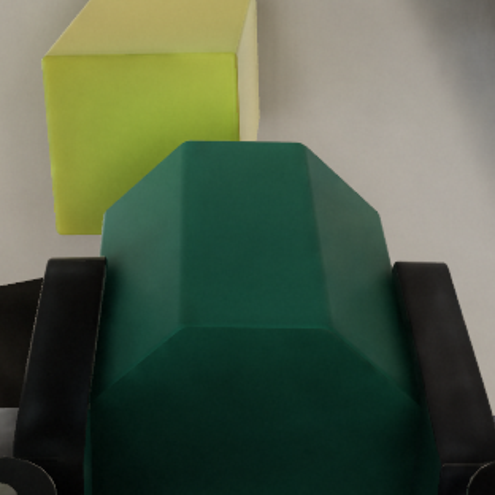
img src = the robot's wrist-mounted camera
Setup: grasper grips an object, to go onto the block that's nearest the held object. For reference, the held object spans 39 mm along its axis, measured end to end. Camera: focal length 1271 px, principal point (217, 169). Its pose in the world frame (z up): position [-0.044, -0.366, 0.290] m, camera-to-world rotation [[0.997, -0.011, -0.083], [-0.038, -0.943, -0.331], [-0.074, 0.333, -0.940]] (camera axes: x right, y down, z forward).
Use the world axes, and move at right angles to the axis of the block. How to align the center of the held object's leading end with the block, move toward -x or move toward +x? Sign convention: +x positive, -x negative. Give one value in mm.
-16
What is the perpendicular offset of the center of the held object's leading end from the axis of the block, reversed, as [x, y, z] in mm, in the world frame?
[-16.1, 8.8, 0.0]
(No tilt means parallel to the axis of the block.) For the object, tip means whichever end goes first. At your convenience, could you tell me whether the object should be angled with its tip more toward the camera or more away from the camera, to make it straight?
Away
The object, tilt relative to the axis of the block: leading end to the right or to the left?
Left
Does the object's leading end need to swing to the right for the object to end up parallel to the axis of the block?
Yes
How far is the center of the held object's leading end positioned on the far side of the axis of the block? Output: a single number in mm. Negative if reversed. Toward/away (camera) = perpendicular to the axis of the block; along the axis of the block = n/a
4
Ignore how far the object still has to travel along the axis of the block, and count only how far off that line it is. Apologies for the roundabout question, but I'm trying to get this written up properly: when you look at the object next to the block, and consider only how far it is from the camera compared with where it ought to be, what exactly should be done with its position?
Move it closer to the camera
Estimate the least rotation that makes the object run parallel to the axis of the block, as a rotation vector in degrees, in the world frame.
[-12, -5, 0]
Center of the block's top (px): (143, 147)
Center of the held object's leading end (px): (242, 259)
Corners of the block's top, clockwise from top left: (38, 55), (238, 52), (244, 236), (54, 237)
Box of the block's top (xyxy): [38, 52, 244, 237]
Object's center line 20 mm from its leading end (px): (247, 351)
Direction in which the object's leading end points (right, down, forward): [-0.02, -0.51, 0.86]
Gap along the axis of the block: 22 mm
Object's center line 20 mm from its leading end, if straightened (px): (233, 324)
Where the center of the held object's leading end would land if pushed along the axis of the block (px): (250, 200)
